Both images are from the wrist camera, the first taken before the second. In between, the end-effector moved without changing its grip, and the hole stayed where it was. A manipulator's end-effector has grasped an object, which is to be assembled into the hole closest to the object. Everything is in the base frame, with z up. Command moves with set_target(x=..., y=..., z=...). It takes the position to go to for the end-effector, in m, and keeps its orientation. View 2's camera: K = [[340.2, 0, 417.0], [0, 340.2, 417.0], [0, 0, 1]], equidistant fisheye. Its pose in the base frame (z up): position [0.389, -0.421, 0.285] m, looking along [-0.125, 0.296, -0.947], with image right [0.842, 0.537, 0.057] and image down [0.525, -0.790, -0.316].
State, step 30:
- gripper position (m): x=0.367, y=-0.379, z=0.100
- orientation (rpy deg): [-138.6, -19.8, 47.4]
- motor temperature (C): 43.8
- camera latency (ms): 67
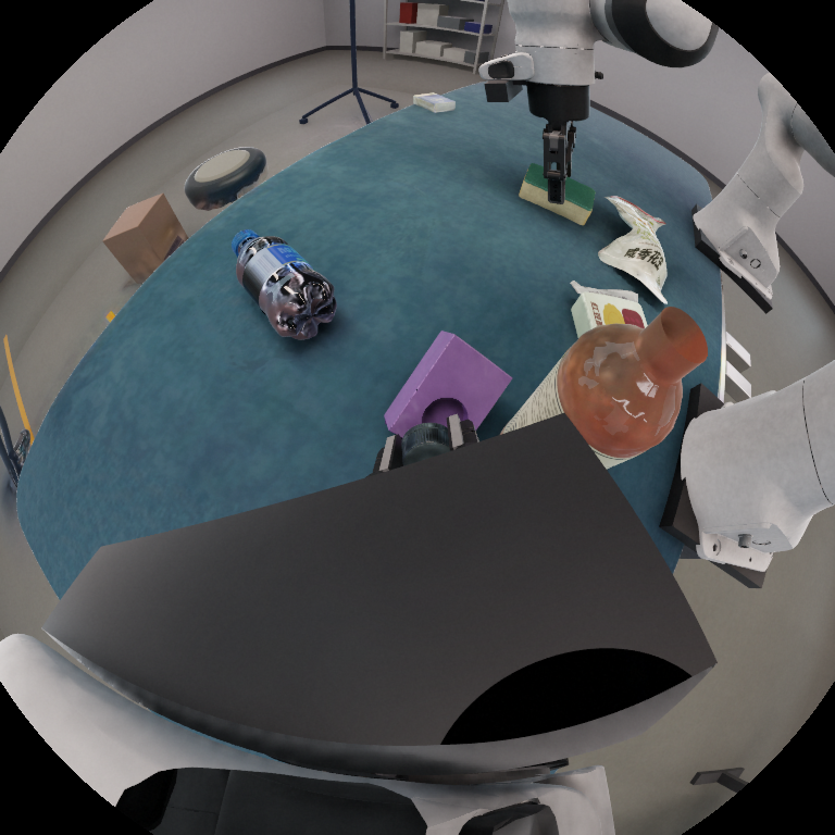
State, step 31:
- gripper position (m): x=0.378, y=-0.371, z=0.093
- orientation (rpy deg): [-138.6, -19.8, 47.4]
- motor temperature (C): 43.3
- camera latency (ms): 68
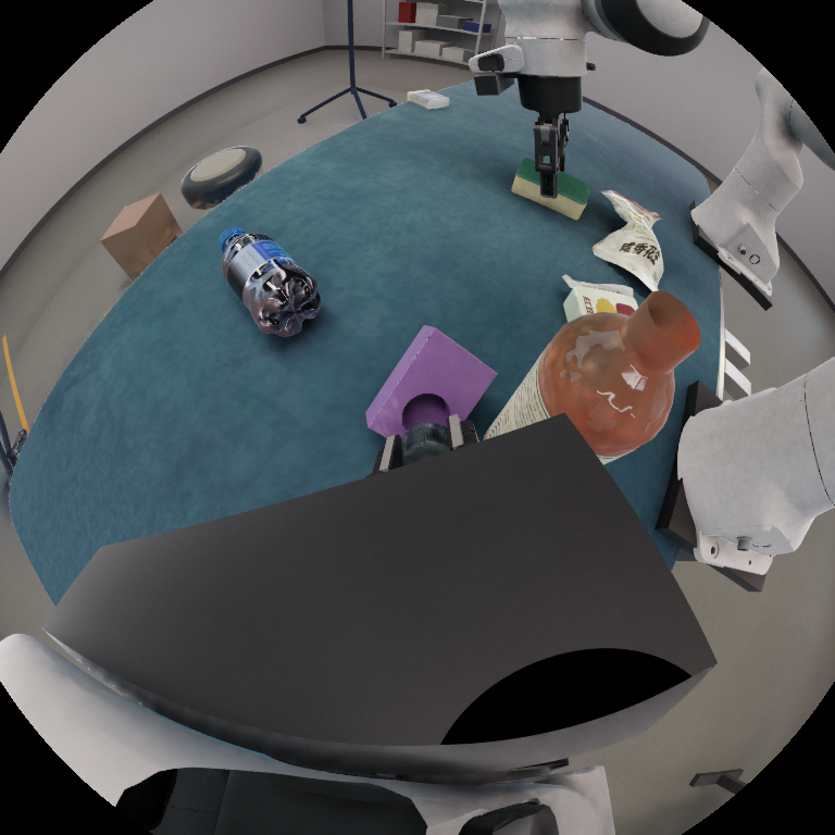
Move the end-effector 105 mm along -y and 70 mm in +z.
set_target(x=0.378, y=-0.476, z=0.163)

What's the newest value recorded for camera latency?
68 ms

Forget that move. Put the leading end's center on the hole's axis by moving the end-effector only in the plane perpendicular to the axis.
set_target(x=0.377, y=-0.363, z=0.098)
